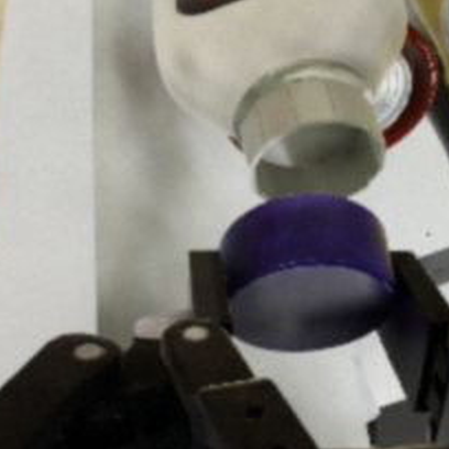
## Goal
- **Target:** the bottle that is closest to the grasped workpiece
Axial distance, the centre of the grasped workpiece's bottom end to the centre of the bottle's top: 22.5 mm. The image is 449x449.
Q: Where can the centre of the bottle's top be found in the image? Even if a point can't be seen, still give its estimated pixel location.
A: (318, 167)
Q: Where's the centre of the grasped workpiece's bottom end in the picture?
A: (301, 248)
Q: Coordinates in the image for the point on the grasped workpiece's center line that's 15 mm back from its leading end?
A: (307, 302)
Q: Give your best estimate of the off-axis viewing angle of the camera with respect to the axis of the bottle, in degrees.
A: 53°
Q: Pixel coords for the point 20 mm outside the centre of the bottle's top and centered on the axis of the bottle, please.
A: (335, 232)
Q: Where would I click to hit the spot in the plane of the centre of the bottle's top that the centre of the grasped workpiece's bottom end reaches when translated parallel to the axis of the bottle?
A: (284, 173)
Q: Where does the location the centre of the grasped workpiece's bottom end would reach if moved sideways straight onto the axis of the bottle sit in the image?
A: (337, 241)
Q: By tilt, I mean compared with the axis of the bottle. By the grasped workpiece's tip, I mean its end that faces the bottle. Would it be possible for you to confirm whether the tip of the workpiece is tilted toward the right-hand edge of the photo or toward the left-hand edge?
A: It is tilted toward the right-hand edge.
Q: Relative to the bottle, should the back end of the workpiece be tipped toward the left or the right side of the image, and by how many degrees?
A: Toward the right side, 5 degrees
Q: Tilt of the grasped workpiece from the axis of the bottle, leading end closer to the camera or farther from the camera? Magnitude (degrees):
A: farther, 4°
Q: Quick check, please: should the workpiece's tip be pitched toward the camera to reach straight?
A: Yes
